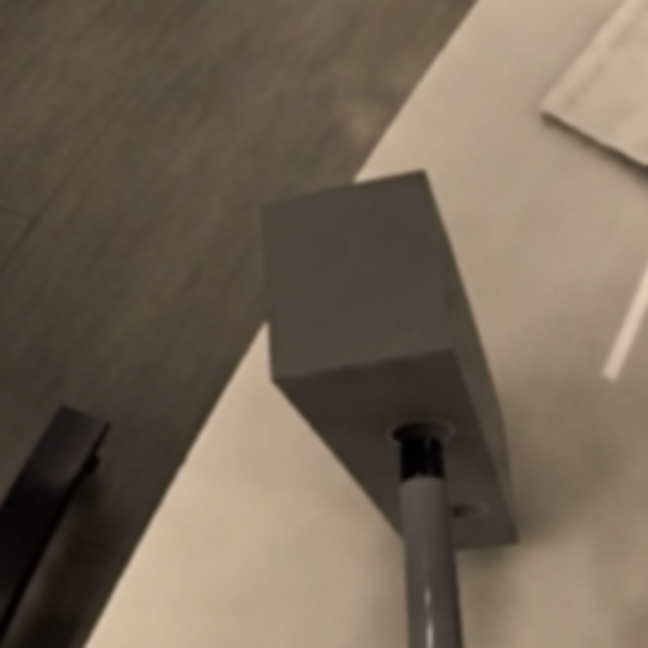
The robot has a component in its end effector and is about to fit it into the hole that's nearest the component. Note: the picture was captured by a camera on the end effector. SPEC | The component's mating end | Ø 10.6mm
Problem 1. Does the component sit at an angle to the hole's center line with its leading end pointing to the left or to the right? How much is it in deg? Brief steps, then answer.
Leading end at (420, 443)
30 mm back along its center line: (431, 582)
If it were straight, that would be at (433, 582)
The difference has a component of 1.9 px to the left
At about 5.06 px/mm, that's 1.9 / 5.06 = 0.4 mm
Its back end leans asin(0.4 / 30) = 1° that way, so its leading end points to the right
Answer: 1° right

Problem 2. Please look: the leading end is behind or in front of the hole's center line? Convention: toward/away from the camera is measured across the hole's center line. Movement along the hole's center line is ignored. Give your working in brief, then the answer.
Leading end at (420, 443), hole at (421, 433)
Gap along the axis ≈ 3.2 mm
Pushed straight in, it lands at (419, 429)
Its miss has a component of 4.4 px toward the viewer
Scale that way ≈ 1.9 px/mm
Offset = 4.4 / 1.9 = 2.3 mm
Answer: in front

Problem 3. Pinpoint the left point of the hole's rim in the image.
(390, 435)

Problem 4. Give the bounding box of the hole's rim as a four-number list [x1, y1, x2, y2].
[390, 420, 451, 445]

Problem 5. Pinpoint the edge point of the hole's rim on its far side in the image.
(422, 444)

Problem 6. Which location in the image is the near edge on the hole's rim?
(419, 421)

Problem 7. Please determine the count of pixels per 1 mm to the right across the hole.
4.8
